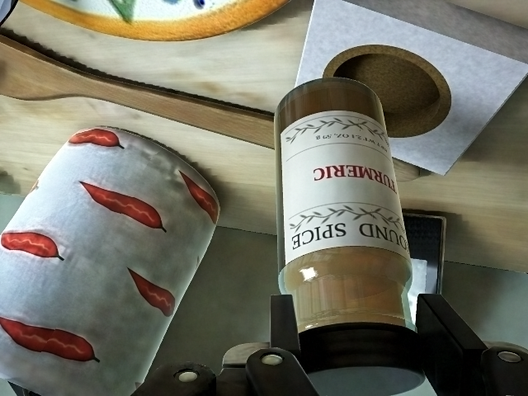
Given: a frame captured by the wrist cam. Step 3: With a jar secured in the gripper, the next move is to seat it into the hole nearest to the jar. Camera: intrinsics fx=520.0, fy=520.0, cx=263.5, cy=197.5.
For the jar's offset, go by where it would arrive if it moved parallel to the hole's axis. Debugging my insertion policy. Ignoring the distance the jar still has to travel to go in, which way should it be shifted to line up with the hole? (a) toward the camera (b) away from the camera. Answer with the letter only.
a

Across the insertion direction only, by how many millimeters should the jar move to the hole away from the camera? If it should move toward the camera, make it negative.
-3 mm

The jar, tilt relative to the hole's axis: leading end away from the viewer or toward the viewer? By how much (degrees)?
Away, 7°

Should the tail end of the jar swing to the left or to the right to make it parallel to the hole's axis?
Left

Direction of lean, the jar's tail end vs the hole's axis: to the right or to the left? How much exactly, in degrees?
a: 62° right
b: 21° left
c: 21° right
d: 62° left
c

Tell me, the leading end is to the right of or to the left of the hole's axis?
Left

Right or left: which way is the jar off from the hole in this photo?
It's off to the left.
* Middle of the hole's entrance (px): (383, 95)
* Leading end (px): (327, 113)
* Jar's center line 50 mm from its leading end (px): (337, 213)
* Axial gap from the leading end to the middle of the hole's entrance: 17 mm
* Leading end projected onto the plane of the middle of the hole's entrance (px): (338, 84)
